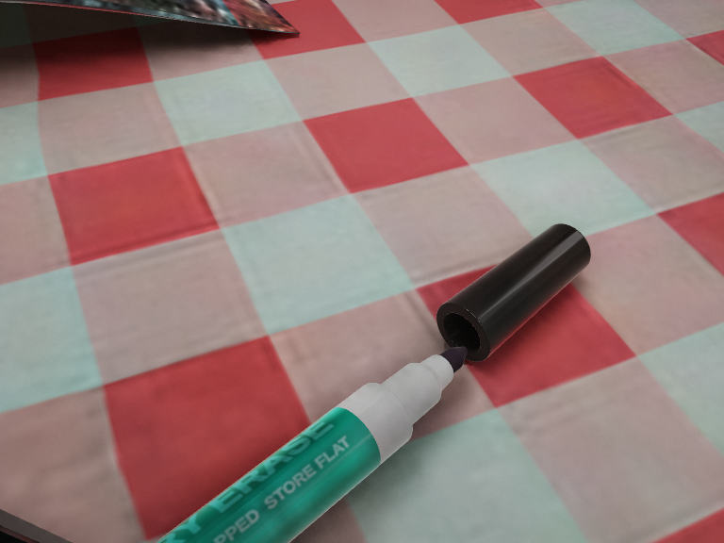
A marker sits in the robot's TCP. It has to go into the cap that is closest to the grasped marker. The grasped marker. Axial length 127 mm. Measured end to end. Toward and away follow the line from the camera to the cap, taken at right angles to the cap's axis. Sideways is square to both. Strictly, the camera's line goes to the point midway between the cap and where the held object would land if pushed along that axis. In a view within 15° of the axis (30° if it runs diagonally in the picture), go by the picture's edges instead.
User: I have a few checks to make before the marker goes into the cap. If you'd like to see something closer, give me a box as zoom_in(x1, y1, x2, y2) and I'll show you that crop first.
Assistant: zoom_in(380, 250, 540, 410)
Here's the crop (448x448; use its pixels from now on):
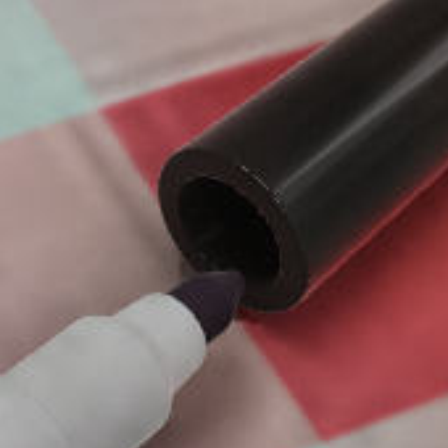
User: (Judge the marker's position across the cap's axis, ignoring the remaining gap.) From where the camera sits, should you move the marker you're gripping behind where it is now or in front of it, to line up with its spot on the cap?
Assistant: Behind
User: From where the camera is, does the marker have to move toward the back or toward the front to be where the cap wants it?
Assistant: back
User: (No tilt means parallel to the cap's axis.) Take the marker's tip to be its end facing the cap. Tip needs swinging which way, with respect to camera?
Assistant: Toward the camera.
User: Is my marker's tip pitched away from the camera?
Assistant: Yes.
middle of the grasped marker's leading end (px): (238, 277)
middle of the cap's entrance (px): (228, 233)
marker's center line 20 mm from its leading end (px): (76, 407)
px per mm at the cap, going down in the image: 11.9
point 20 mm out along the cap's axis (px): (66, 364)
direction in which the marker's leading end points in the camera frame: [0.70, -0.44, 0.56]
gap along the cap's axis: 4 mm
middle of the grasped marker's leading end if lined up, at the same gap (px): (196, 259)
